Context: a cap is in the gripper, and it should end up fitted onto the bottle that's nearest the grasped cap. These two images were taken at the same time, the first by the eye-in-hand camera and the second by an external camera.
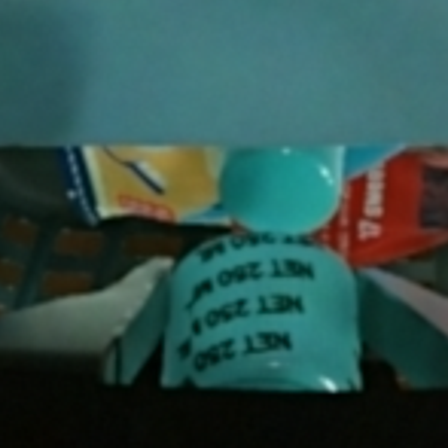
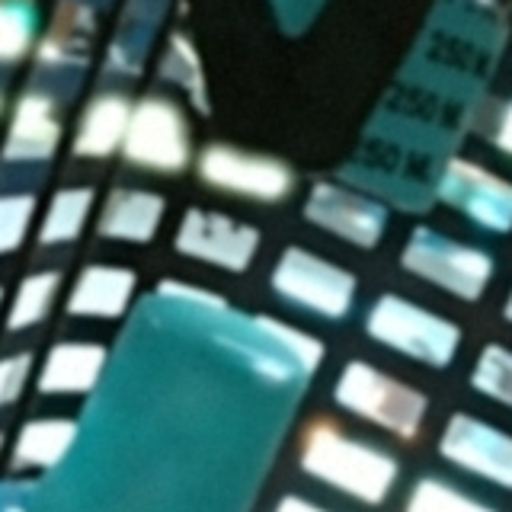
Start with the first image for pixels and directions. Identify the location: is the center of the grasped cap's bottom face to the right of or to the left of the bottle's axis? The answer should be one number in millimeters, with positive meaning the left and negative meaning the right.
0.6

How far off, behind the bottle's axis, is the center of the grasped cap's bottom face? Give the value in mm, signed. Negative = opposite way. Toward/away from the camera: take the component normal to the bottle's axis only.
0.2

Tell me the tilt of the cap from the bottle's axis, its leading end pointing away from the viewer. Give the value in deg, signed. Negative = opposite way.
1

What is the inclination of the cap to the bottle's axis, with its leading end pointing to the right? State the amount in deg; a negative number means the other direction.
-5

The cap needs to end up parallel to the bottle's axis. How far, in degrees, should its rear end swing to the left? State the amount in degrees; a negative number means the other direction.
5

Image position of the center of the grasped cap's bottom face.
(262, 290)

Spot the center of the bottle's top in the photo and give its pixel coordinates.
(277, 196)

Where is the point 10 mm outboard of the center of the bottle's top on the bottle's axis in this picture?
(273, 233)

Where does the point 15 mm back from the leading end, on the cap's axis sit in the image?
(261, 358)

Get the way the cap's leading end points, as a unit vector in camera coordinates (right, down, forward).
[0.09, -0.56, 0.82]

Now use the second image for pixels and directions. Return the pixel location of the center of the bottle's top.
(228, 331)

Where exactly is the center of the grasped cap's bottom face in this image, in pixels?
(307, 163)

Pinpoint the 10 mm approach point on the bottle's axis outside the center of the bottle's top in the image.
(261, 261)

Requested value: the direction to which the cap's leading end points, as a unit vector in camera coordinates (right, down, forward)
[-0.44, 0.90, -0.05]

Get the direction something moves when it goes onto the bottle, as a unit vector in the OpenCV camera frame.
[-0.43, 0.90, 0.05]

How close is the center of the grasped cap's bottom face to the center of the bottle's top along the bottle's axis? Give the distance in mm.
24.1 mm

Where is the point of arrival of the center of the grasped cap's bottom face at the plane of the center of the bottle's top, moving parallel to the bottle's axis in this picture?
(227, 332)

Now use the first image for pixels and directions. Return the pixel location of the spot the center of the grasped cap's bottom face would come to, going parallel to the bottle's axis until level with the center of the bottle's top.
(274, 196)

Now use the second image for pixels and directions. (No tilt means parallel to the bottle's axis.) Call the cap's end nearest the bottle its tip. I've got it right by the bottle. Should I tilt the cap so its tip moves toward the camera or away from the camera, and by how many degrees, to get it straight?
Tip away from the camera, 5°
